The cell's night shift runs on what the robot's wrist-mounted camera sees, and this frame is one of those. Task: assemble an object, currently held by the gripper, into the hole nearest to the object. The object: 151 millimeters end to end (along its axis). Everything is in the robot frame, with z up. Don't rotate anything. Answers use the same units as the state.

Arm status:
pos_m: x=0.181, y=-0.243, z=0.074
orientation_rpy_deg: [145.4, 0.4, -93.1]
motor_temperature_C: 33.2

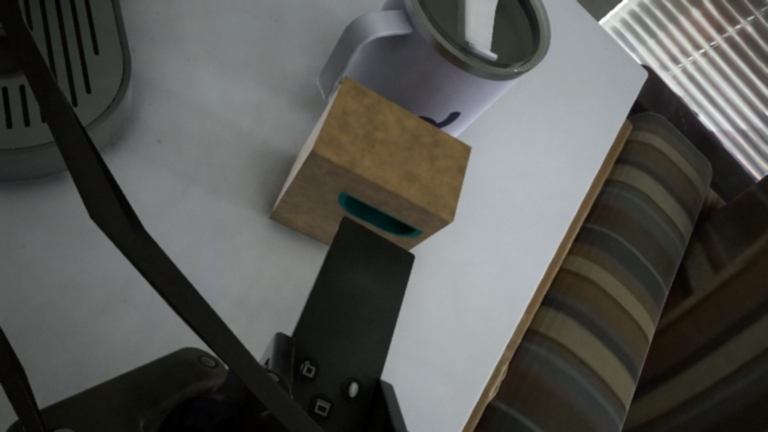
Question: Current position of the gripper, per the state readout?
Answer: x=0.181, y=-0.243, z=0.074
